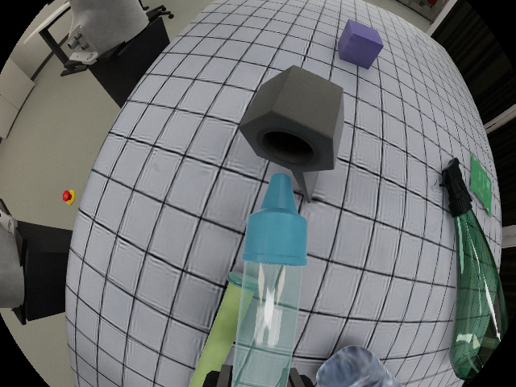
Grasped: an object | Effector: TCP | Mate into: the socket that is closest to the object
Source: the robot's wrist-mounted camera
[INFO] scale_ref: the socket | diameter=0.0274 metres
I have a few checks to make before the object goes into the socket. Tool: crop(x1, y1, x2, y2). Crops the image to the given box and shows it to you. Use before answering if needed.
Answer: crop(80, 70, 380, 370)
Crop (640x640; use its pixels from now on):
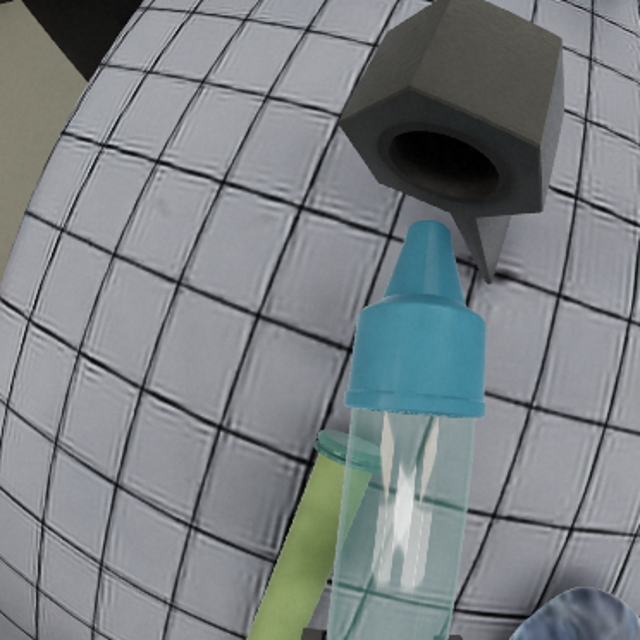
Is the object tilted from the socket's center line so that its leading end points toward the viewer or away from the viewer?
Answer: away
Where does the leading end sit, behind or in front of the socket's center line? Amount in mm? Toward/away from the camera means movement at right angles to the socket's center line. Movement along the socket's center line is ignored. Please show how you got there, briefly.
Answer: Leading end at (428, 228), socket at (443, 167)
Gap along the axis ≈ 9.0 mm
Pushed straight in, it lands at (439, 199)
Its miss has a component of 30.9 px away from the viewer
Scale that way ≈ 1.76 px/mm
Offset = 30.9 / 1.76 = 17.6 mm
=> 17.6 mm behind
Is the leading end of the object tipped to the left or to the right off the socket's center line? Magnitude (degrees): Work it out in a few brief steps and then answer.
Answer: Leading end at (428, 228)
50 mm back along its center line: (413, 422)
If it were straight, that would be at (359, 409)
The difference has a component of 53.0 px to the right
At about 4.16 px/mm, that's 53.0 / 4.16 = 12.7 mm
Its tail end leans asin(12.7 / 50) = 15° that way, so its leading end points to the left
=> 15° left
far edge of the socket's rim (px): (434, 191)
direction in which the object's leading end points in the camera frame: [0.11, -0.93, 0.36]
